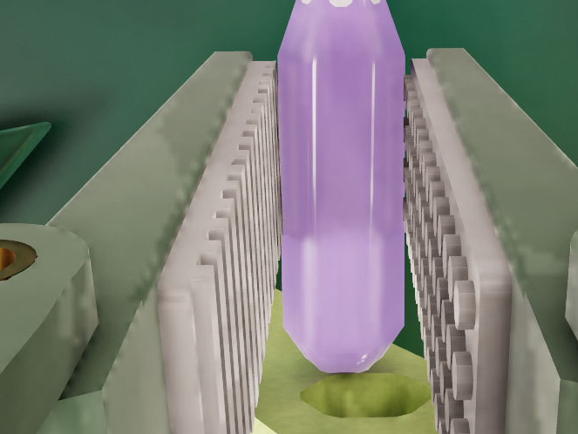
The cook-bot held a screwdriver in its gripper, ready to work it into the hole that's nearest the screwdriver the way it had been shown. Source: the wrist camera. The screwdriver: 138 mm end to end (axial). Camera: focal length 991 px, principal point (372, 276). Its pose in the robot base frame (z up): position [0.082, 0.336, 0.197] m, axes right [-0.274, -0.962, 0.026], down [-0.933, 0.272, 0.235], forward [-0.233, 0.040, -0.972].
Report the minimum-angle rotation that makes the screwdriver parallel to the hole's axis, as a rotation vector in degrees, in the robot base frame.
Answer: [3, 10, 0]
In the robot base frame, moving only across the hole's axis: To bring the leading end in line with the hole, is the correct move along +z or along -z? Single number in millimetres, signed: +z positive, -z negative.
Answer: 7.5
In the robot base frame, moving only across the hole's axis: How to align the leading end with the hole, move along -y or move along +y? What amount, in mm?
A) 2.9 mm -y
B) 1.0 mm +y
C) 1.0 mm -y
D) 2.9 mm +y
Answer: A
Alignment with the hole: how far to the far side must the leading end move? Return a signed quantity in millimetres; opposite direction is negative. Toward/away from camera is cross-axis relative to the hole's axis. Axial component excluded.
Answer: -7.5
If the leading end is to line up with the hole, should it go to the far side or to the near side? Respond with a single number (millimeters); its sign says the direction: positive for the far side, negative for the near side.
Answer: -7.5
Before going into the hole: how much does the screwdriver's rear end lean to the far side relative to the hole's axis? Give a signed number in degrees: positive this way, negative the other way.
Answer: -10
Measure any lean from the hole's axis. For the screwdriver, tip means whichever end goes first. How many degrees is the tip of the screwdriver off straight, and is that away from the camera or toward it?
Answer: 10°, away from the camera
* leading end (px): (343, 355)
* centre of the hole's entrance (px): (367, 394)
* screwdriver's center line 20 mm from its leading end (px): (342, 217)
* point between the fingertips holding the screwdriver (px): (341, 150)
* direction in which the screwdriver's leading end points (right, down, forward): [0.00, 0.92, 0.40]
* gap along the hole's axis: 2.9 mm
